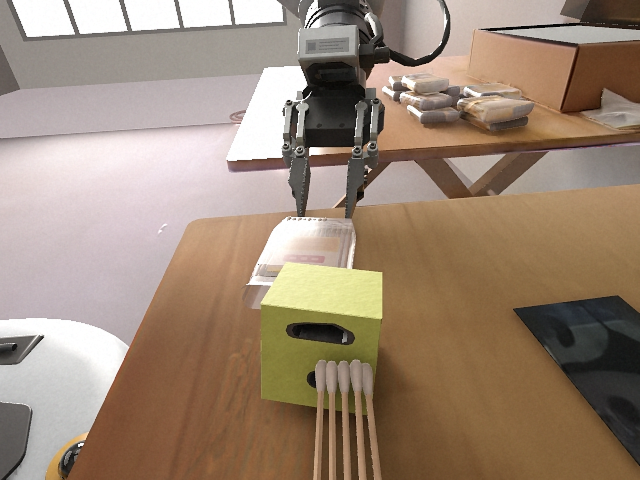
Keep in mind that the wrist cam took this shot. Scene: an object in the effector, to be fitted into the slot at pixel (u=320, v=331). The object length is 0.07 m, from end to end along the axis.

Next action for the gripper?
Tilt the object's back end 9 degrees to the left and 9 degrees toward the viewer, pivoting on its leading end. Move the object 10.5 mm to the left and 7.9 mm toward the viewer. Then slide it straight in.
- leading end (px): [343, 360]
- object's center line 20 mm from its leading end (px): [344, 410]
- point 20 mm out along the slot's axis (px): [310, 366]
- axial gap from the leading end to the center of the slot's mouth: 3.0 mm
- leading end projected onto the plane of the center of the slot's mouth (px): [344, 355]
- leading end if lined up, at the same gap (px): [318, 336]
